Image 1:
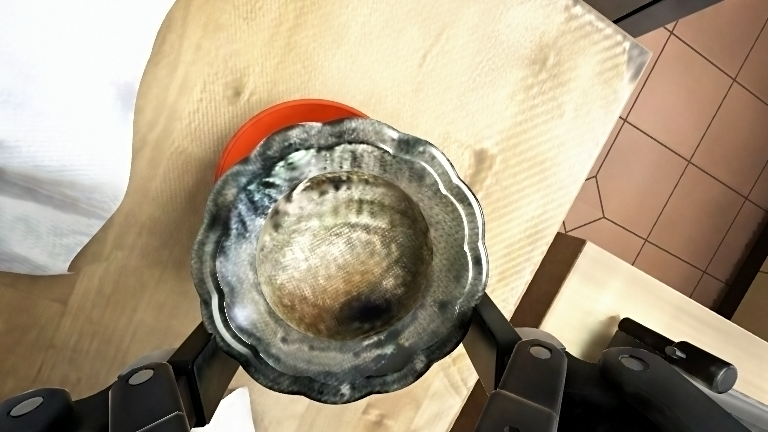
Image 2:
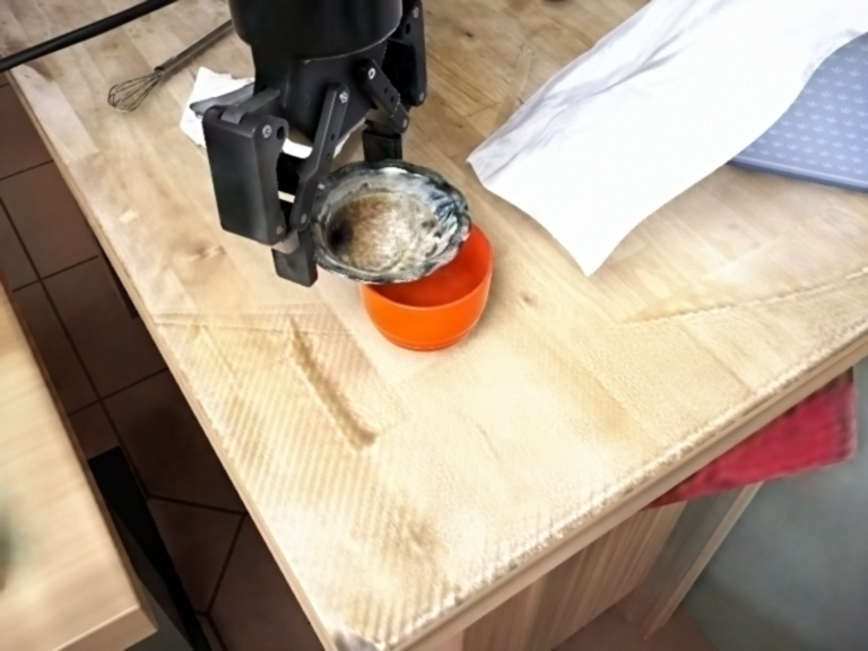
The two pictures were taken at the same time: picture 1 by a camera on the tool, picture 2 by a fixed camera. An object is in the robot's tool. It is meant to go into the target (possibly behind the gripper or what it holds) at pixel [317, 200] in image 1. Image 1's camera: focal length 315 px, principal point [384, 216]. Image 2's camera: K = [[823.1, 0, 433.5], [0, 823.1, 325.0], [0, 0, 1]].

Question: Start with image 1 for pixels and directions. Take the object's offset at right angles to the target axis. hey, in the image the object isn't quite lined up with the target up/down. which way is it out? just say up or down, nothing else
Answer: down
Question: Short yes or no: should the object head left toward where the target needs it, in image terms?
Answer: Yes
